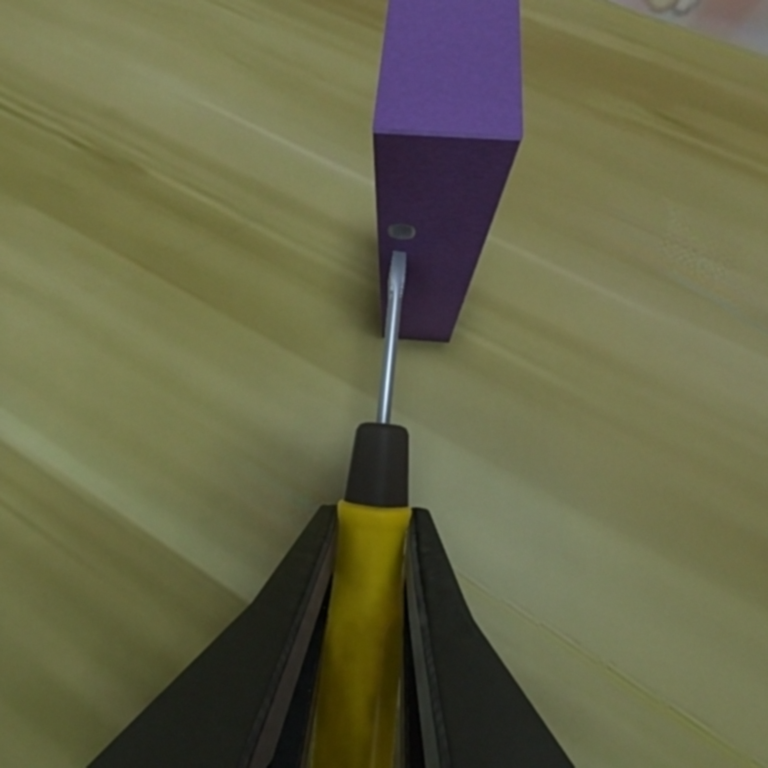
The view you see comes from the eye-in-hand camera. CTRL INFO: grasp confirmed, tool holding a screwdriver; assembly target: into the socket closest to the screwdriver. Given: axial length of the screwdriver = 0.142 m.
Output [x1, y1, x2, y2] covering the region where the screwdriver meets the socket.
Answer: [300, 170, 500, 370]
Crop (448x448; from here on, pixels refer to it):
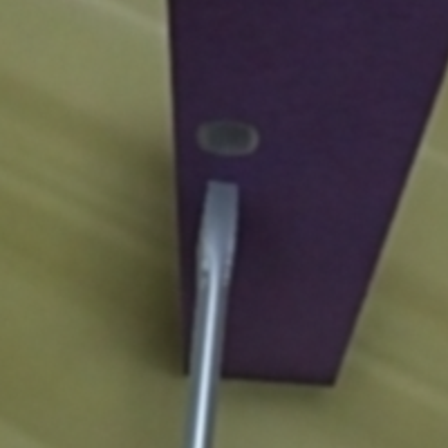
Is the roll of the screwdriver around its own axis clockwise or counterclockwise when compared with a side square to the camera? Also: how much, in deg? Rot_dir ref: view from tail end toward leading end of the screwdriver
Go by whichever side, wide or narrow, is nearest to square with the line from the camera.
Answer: clockwise, 7°
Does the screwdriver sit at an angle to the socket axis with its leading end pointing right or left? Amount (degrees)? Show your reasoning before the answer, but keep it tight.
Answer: Leading end at [223, 184]
20 mm back along its center line: [207, 346]
If it were straight, that would be at [209, 336]
The difference has a component of 1.4 px left
At about 8.89 px/mm, that's 1.4 / 8.89 = 0.2 mm
Its tail end leans asin(0.2 / 20) = 1° that way, so its leading end points right
Answer: right, 1°
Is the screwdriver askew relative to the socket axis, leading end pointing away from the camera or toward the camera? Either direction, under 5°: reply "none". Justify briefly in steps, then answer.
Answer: If it were straight, the screwdriver would be seen about 54° from end-on
It's seen about 62° from end-on
Its tail end leans 62 - 54 = 8° away from the camera, so its leading end points toward the camera
Answer: toward
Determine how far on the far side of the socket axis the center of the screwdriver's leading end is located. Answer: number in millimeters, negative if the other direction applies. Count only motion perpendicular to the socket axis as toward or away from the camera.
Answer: 7.2
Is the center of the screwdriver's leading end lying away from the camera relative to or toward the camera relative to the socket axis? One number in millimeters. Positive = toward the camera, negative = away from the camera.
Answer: -7.2
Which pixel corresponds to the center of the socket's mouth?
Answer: [227, 138]
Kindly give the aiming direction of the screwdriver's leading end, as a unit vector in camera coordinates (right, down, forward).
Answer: [0.10, -0.98, 0.16]
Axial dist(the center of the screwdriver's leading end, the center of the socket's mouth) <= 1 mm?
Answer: yes
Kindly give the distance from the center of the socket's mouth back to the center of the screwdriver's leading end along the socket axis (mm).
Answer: 0.7 mm
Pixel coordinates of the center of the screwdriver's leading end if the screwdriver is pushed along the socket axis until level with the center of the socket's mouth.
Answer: [223, 179]
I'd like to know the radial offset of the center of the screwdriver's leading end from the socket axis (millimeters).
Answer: 7.2 mm
